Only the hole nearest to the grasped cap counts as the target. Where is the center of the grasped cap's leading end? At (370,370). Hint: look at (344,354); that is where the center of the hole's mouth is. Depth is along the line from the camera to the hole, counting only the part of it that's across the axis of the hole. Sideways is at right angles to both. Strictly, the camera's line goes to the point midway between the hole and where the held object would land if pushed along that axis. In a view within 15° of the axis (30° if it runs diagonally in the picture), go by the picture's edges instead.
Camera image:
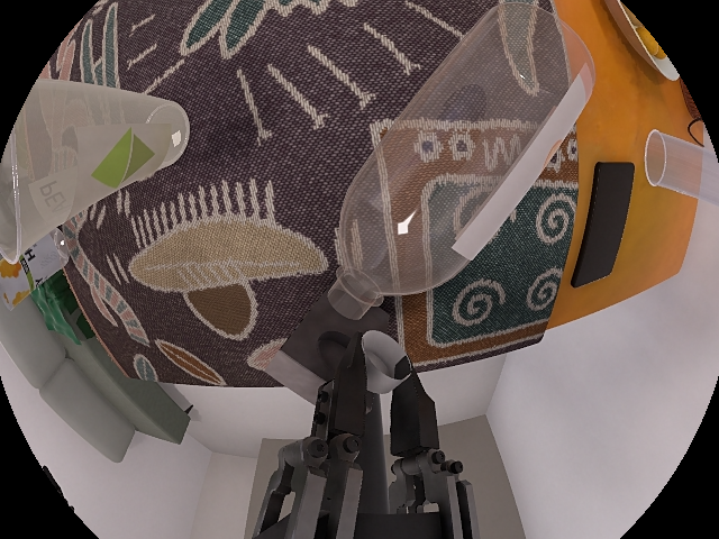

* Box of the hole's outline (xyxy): [317, 330, 368, 380]
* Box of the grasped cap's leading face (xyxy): [345, 347, 393, 395]
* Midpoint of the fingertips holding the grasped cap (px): (380,343)
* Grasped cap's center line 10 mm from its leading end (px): (381,360)
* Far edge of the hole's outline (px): (357,343)
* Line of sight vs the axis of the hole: 51°
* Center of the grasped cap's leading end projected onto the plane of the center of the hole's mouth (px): (363,376)

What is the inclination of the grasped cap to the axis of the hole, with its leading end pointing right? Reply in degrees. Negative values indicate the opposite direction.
0

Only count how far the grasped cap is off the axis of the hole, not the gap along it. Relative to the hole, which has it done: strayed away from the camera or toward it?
toward

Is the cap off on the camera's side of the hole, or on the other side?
the camera's side

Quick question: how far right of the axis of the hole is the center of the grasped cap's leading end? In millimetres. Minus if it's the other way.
16.6

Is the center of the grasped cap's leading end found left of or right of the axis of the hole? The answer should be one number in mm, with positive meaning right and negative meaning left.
16.6
